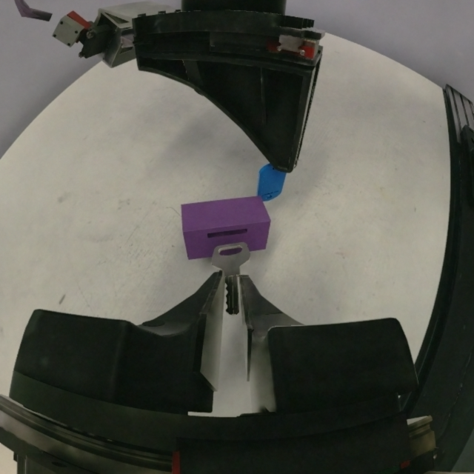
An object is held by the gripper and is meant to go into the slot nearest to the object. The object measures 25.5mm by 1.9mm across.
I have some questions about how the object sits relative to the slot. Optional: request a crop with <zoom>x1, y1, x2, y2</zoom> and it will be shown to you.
<zoom>150, 210, 300, 360</zoom>
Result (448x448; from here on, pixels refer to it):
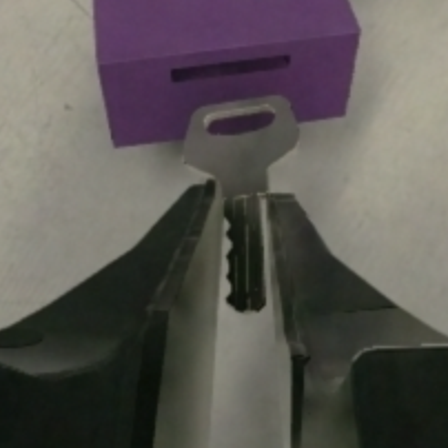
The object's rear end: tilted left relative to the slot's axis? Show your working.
Leading end at [240, 102]
50 mm back along its center line: [245, 312]
If it were straight, that would be at [290, 309]
The difference has a component of 44.3 px left
At about 5.53 px/mm, that's 44.3 / 5.53 = 8.0 mm
Its rear end leans asin(8.0 / 50) = 9° that way, so its leading end points right
Answer: yes
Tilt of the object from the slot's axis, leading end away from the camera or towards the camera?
away
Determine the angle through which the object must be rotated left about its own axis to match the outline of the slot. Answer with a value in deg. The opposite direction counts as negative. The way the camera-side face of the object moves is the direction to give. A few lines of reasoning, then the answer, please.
Across its leading end, its midline runs from [195, 109] to [286, 95]
Matched to the slot, that would run from [193, 103] to [286, 102]
So it's rolled about 13° left
Answer: -13
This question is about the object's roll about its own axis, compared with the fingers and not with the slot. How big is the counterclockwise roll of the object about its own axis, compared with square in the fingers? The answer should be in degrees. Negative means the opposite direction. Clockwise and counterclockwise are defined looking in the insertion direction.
10
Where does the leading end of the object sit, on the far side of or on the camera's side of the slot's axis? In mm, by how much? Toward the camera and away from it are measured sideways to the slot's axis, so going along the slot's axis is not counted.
2.0 mm to the camera's side
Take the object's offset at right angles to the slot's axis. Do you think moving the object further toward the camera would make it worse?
Yes
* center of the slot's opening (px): [230, 68]
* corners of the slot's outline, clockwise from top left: [170, 69], [290, 54], [289, 67], [171, 82]
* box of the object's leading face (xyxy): [194, 92, 286, 112]
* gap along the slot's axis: 12.4 mm
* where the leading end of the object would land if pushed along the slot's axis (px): [230, 62]
